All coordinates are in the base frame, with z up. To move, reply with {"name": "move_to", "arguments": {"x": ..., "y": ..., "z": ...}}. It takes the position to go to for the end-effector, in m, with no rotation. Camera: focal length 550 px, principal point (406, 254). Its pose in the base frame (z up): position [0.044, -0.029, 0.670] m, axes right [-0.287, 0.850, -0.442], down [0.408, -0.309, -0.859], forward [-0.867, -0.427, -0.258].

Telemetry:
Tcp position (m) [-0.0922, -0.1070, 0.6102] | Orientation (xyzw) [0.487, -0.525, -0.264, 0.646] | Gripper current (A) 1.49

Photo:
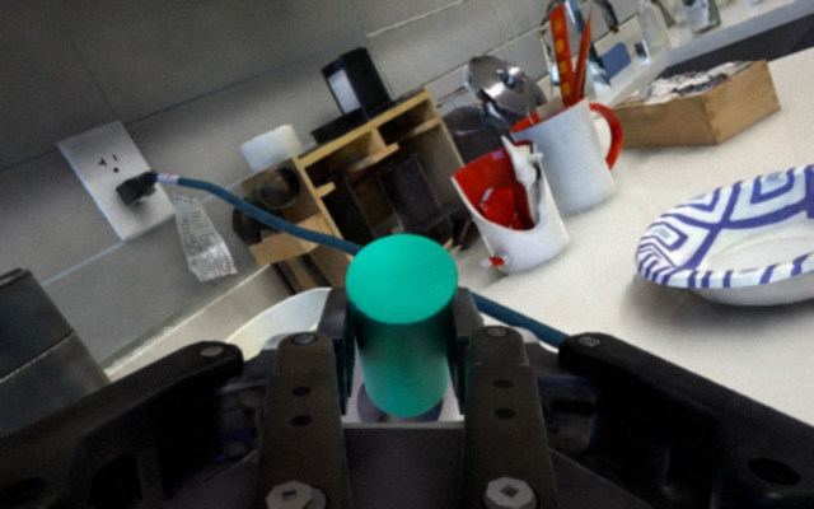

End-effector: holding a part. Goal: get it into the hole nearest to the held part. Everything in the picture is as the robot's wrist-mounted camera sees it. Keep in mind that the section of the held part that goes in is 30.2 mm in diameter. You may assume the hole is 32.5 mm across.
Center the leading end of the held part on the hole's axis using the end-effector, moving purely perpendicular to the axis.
{"name": "move_to", "arguments": {"x": -0.0893, "y": -0.1113, "z": 0.6106}}

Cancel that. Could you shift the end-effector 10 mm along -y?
{"name": "move_to", "arguments": {"x": -0.0922, "y": -0.1170, "z": 0.6102}}
